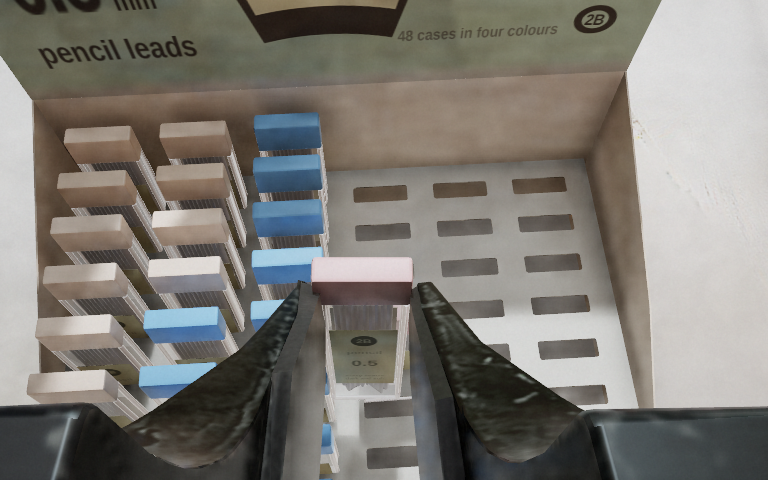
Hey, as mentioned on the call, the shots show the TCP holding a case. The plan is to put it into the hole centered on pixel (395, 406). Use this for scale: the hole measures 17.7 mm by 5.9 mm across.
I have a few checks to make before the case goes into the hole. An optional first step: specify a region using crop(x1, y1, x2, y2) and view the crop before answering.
crop(260, 300, 440, 480)
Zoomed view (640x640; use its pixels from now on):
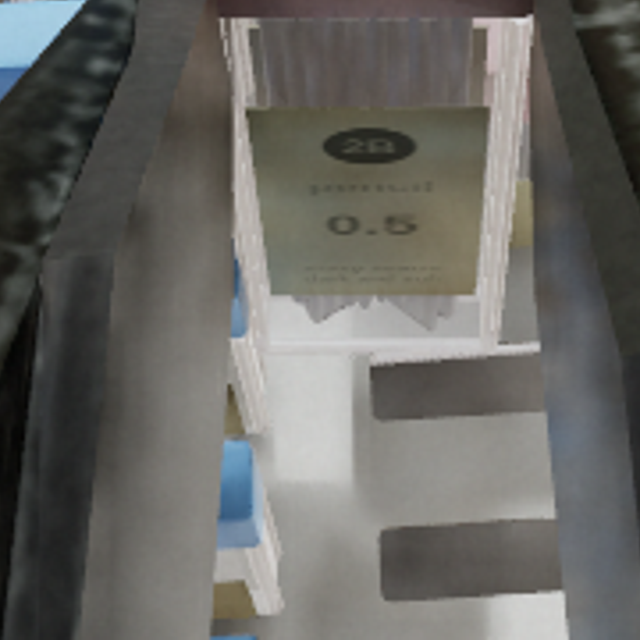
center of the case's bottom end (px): (375, 320)
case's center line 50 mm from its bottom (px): (367, 64)
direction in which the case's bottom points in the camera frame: [-0.01, 0.47, 0.88]

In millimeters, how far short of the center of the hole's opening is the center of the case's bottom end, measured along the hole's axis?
Hard to tell when looking along the axis: about 7 to 30 mm. A look from the side would help.
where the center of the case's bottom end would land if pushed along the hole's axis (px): (379, 384)

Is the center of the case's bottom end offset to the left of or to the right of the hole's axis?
left

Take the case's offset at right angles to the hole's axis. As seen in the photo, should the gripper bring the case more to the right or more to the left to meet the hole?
It should bring it more to the right.

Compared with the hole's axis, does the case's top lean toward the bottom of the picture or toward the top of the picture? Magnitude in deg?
up, 1°

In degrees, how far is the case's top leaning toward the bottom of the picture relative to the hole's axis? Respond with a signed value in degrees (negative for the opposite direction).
-1

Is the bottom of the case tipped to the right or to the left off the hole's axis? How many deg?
left, 1°

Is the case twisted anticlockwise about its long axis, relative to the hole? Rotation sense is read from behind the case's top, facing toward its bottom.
no

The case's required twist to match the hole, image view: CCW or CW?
CCW
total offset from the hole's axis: 8 mm
